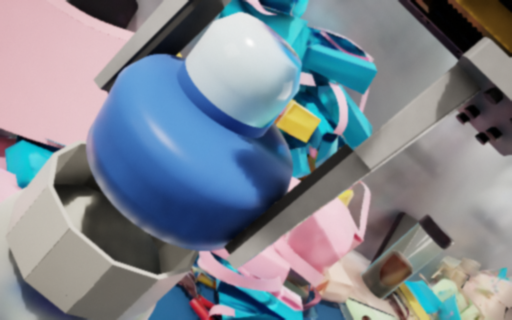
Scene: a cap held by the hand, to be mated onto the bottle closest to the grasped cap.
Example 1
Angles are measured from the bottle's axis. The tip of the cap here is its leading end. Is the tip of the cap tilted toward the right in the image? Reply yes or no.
yes
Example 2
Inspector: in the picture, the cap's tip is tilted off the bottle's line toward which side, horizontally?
Right
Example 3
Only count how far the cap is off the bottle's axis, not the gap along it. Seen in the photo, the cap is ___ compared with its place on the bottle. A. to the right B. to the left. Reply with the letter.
A
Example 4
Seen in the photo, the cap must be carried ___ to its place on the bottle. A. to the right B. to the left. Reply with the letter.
B
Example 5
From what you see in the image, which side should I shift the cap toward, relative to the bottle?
The left
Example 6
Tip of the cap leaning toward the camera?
No
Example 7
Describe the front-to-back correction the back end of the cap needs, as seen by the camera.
Leaning away from the camera
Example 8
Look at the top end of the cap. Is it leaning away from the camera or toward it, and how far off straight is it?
Toward the camera, 11 degrees
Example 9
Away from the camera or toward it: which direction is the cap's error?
Away from the camera.
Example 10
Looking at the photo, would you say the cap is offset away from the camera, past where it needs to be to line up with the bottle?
Yes
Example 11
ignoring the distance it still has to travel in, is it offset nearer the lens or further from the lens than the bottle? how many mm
further from the lens, 10.8 mm
